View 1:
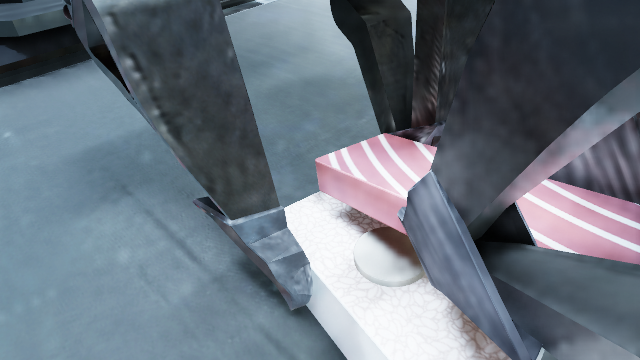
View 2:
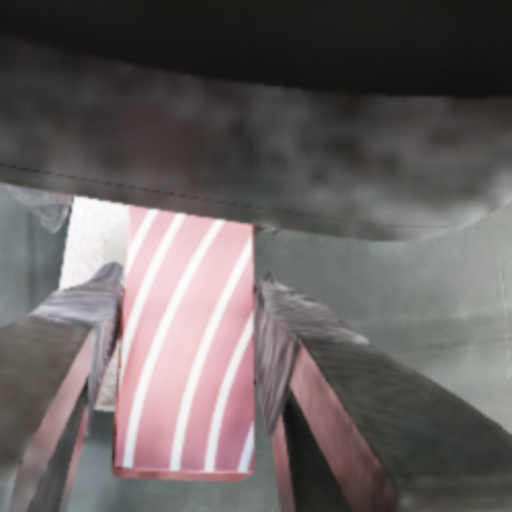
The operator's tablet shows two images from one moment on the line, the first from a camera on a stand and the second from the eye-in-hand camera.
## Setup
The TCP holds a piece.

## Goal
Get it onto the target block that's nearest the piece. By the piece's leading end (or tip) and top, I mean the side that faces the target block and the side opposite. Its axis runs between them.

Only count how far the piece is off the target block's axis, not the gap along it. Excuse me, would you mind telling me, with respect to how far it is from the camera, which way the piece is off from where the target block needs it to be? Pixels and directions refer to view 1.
Too near the camera
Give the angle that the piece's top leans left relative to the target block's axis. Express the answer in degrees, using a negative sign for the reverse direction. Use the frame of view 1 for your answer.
7
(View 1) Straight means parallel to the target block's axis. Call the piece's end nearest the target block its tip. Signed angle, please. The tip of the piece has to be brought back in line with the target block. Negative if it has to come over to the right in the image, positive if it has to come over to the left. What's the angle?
7°
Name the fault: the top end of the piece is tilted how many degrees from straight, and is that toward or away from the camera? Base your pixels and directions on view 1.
11 degrees away from the camera
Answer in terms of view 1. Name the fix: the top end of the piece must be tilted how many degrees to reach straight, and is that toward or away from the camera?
11 degrees toward the camera
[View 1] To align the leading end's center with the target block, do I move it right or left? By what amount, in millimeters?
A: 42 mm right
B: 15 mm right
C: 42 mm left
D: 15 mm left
D
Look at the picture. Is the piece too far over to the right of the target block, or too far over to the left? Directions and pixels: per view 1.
right
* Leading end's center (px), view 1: [459, 221]
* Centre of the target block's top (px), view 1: [391, 251]
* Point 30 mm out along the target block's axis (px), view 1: [395, 149]
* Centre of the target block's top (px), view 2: [144, 254]
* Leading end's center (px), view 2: [184, 296]
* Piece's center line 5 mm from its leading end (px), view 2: [187, 286]
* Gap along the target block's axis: 13 mm
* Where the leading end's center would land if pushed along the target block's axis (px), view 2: [180, 309]
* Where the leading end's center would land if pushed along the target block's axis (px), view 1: [453, 263]
